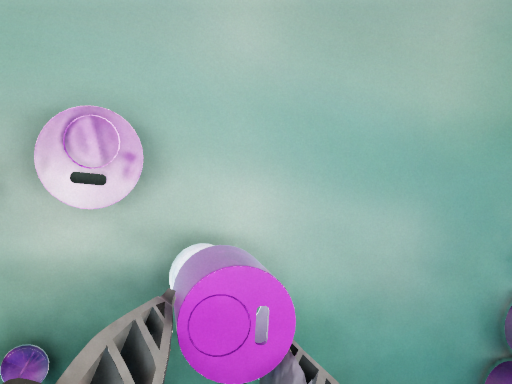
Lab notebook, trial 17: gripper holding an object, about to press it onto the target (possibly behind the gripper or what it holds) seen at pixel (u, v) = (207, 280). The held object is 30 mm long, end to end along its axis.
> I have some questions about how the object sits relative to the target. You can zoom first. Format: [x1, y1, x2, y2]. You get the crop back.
[80, 160, 290, 370]
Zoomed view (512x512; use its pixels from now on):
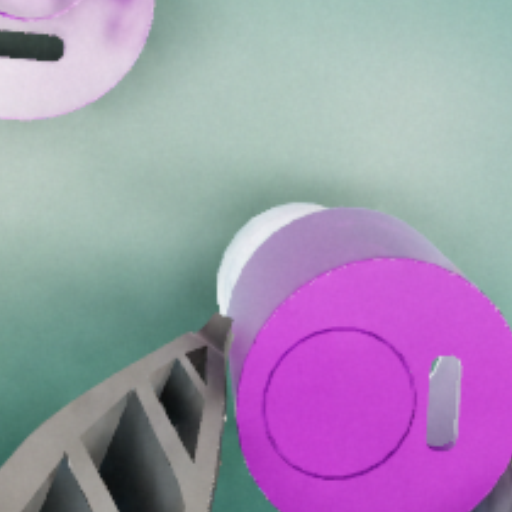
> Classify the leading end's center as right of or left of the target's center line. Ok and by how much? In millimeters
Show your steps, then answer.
Leading end at (344, 322), target at (310, 293)
Gap along the axis ≈ 23.0 mm
Pushed straight on, it lands at (299, 286)
Its miss has a component of 11.1 px left
Scale that way ≈ 7.24 px/mm
Offset = 11.1 / 7.24 = 1.5 mm
Final answer: left, 1.5 mm
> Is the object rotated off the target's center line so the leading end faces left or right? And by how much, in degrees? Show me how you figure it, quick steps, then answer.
Leading end at (344, 322)
30 mm back along its center line: (384, 403)
If it were straight, that would be at (428, 390)
The difference has a component of 42.5 px left
At about 10.25 px/mm, that's 42.5 / 10.25 = 4.1 mm
Its rear end leans asin(4.1 / 30) = 8° that way, so its leading end points right
Final answer: right, 8°
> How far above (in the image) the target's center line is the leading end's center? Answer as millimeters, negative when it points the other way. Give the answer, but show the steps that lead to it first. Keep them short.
Leading end at (344, 322), target at (310, 293)
Gap along the axis ≈ 23.0 mm
Pushed straight on, it lands at (299, 286)
Its miss has a component of 8.1 px up in the image
Scale that way ≈ 7.36 px/mm
Offset = 8.1 / 7.36 = 1.1 mm
Final answer: 1.1
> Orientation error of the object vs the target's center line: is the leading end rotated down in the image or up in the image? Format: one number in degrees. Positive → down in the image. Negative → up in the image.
-2
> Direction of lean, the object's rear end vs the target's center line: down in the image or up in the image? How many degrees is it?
down, 2°
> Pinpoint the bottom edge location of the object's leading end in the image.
(343, 437)
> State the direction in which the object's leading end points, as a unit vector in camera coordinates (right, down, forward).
[-0.20, -0.05, 0.98]
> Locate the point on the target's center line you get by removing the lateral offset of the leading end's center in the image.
(356, 330)
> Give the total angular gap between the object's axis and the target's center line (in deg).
8°
